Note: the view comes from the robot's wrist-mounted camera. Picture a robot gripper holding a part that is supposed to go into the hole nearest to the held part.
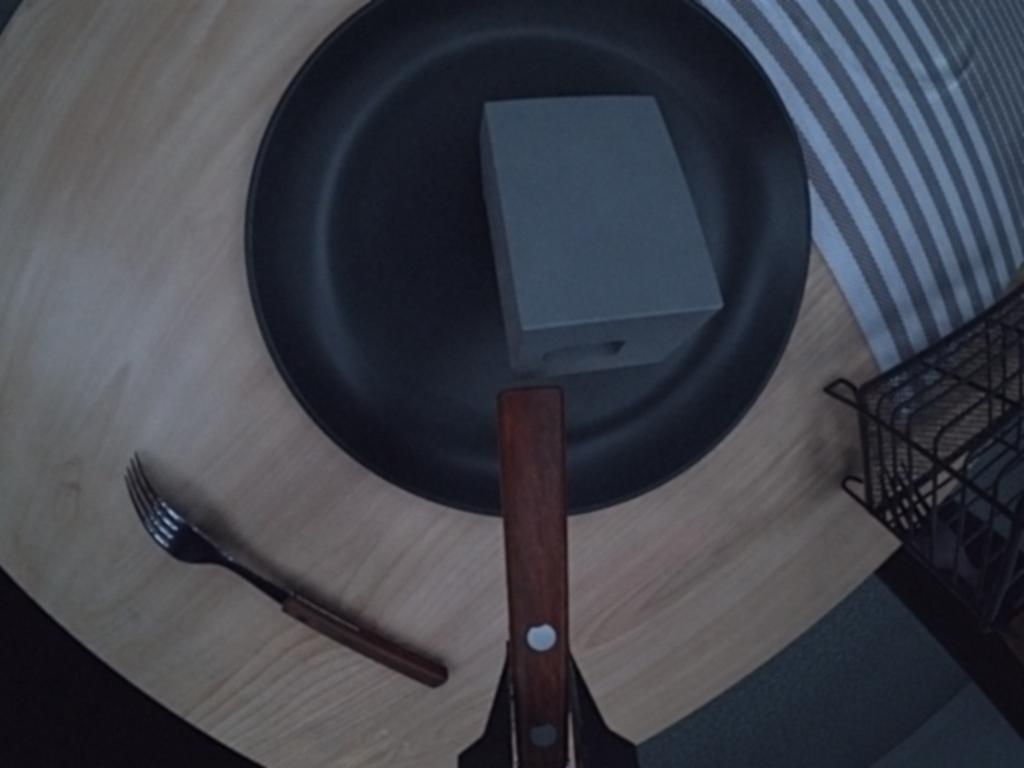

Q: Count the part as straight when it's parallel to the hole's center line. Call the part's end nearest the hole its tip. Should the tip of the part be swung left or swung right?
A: It should be swung left.
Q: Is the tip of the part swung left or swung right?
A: It's swung right.
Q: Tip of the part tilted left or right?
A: Right
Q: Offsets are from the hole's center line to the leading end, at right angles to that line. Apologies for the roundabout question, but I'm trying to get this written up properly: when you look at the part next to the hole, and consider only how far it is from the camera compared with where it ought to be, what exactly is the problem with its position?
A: It's too far from the camera
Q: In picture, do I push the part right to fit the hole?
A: Yes
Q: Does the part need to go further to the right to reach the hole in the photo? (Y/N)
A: Y
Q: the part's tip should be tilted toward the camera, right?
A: yes
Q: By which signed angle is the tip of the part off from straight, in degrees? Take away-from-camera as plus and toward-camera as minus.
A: +2°
